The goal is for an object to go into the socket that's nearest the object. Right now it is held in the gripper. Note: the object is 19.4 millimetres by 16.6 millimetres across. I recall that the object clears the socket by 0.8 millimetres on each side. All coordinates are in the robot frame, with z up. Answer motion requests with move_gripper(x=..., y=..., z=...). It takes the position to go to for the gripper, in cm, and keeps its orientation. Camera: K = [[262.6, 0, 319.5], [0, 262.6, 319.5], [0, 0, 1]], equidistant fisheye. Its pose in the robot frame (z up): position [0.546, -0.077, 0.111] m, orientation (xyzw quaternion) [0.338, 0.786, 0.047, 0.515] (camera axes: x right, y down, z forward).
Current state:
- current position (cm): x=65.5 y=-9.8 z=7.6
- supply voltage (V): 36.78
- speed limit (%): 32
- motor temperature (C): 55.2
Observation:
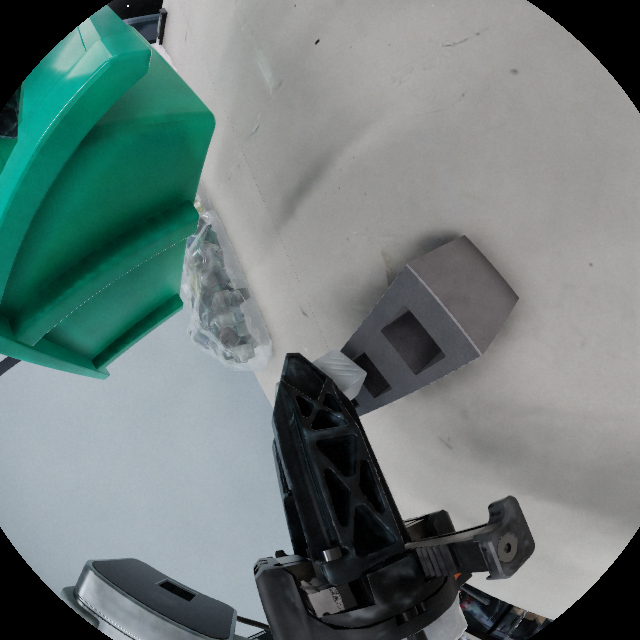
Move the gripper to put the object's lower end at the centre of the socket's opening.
move_gripper(x=64.8, y=-9.0, z=7.2)
